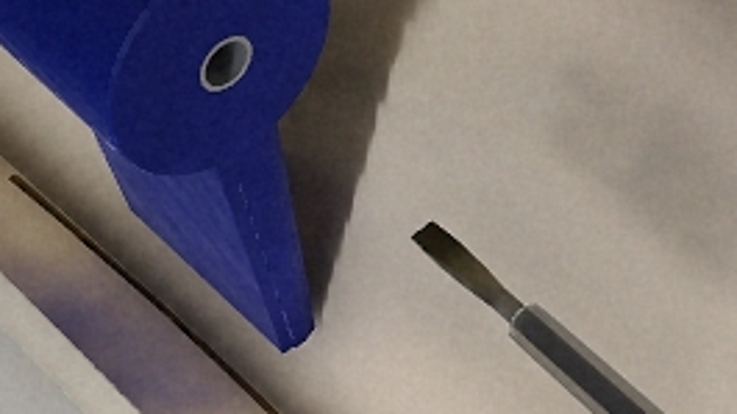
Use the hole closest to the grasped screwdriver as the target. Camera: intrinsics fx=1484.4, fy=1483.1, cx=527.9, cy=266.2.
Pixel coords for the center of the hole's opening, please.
x=226, y=63

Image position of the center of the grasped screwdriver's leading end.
x=421, y=229

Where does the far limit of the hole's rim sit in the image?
x=238, y=74

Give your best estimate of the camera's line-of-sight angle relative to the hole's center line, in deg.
53

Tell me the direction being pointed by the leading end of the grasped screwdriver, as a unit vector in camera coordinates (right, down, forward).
[-0.69, -0.60, 0.42]

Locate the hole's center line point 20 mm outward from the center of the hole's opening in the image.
x=359, y=176

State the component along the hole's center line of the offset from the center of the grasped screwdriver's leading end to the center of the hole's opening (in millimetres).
25.2

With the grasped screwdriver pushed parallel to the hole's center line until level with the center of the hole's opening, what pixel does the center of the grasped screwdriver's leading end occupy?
x=257, y=90

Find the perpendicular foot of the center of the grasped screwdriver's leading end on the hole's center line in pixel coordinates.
x=396, y=207

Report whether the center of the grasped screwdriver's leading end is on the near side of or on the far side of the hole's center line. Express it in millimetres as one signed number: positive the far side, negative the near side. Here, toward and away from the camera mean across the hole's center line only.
7.0

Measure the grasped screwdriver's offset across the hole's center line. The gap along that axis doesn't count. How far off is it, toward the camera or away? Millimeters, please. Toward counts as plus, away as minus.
-7.0 mm

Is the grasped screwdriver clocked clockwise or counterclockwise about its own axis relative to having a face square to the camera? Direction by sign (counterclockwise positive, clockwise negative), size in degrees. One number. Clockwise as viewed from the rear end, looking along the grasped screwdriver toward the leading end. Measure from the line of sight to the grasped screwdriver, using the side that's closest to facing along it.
-22

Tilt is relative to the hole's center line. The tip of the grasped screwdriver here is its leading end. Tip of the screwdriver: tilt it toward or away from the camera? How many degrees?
Toward, 2°

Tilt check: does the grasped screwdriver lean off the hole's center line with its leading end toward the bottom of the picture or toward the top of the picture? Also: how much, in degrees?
1 deg up

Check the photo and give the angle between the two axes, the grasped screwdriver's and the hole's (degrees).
2
